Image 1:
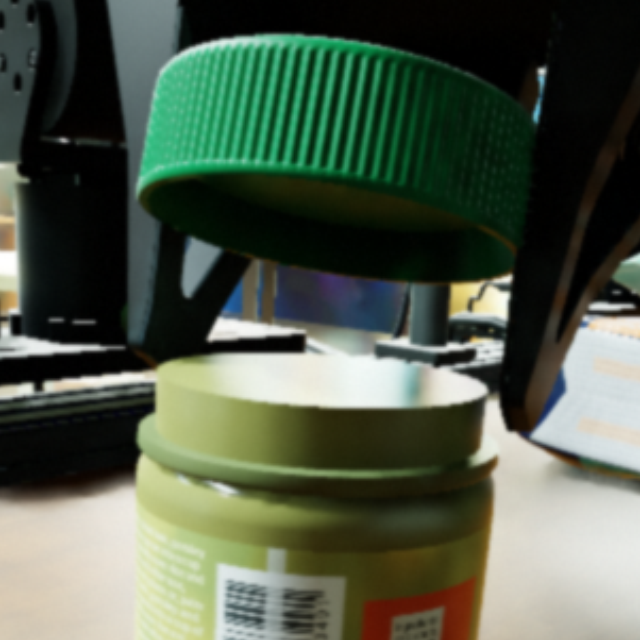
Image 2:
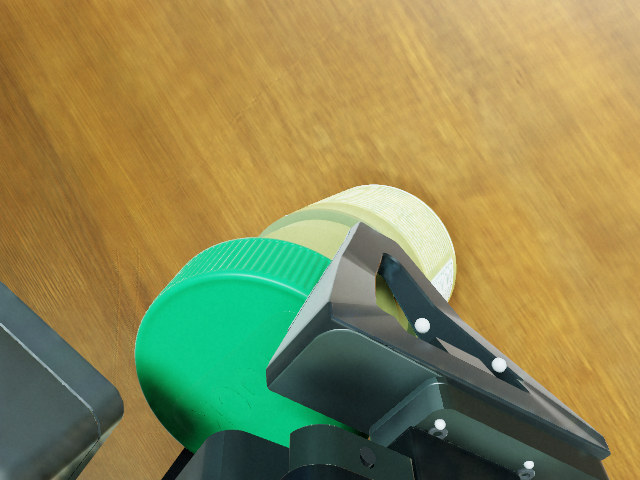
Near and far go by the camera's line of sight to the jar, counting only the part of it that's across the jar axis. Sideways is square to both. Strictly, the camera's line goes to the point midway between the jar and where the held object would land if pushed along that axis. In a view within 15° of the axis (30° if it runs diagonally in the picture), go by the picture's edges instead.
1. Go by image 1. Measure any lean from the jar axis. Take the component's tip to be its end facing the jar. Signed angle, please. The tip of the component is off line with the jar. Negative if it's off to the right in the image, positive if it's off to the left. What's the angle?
6°
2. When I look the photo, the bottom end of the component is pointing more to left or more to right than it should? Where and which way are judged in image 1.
left
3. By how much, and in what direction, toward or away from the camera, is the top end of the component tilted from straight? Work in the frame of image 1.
14° away from the camera
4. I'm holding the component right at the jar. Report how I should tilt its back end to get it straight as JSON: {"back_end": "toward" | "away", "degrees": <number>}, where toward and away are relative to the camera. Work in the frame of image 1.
{"back_end": "toward", "degrees": 14}
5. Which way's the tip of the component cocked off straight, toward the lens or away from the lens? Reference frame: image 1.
Toward
